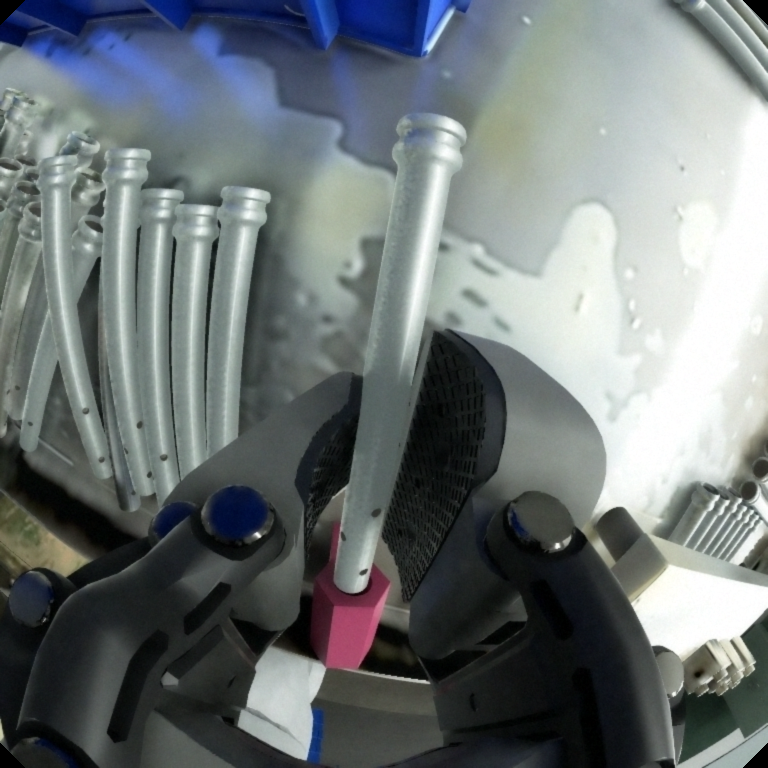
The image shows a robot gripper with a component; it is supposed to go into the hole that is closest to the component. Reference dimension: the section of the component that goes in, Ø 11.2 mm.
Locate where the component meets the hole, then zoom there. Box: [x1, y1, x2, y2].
[310, 480, 450, 620]
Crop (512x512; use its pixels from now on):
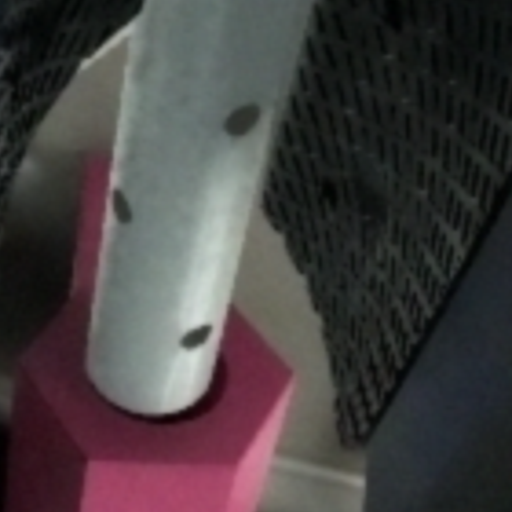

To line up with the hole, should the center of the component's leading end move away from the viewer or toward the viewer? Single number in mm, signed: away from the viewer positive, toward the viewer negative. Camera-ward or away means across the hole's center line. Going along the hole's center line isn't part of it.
2.1

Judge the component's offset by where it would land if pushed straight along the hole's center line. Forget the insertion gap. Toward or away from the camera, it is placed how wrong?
Too much toward the camera

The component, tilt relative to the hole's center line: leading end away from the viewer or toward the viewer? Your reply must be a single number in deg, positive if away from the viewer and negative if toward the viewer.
0
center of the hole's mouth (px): (157, 368)
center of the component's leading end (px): (148, 369)
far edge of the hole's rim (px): (167, 317)
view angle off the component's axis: 39 degrees
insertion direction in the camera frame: [-0.17, 0.93, 0.33]
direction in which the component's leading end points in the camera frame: [-0.17, 0.93, 0.34]
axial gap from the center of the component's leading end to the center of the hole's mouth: 2.3 mm
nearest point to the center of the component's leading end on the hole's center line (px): (160, 353)
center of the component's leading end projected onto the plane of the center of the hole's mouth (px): (145, 384)
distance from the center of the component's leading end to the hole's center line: 2.3 mm
